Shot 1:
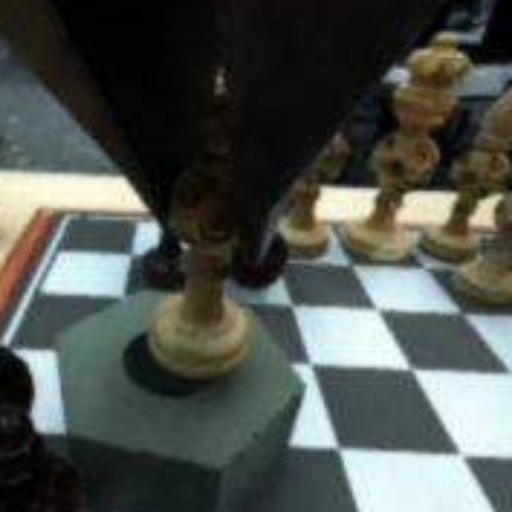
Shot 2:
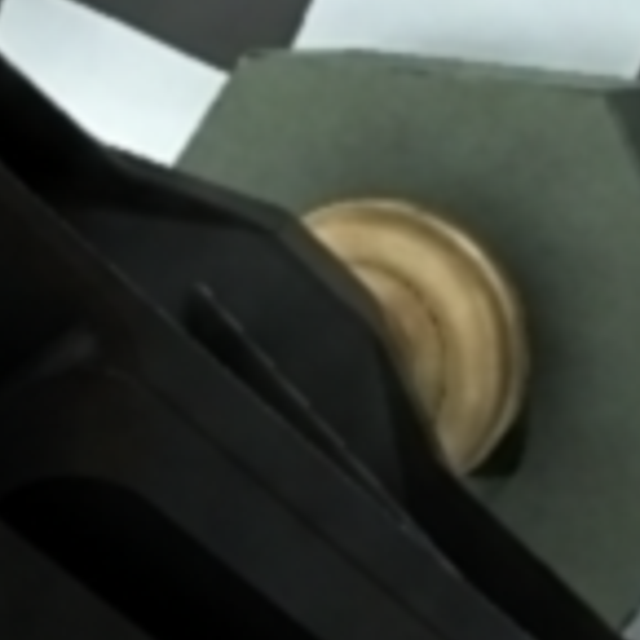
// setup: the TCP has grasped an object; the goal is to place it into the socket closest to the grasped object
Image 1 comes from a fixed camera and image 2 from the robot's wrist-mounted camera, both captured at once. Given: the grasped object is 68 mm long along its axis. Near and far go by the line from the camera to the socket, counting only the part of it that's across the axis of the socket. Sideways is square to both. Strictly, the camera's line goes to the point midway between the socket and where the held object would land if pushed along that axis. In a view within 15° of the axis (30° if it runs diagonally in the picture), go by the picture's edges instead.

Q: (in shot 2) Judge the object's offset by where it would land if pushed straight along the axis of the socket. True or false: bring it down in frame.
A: True
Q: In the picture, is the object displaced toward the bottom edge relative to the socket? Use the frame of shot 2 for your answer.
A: No
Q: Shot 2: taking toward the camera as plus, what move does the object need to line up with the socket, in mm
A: -4.9 mm
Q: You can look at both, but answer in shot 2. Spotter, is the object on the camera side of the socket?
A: Yes
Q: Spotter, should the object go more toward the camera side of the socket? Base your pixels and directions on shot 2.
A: No
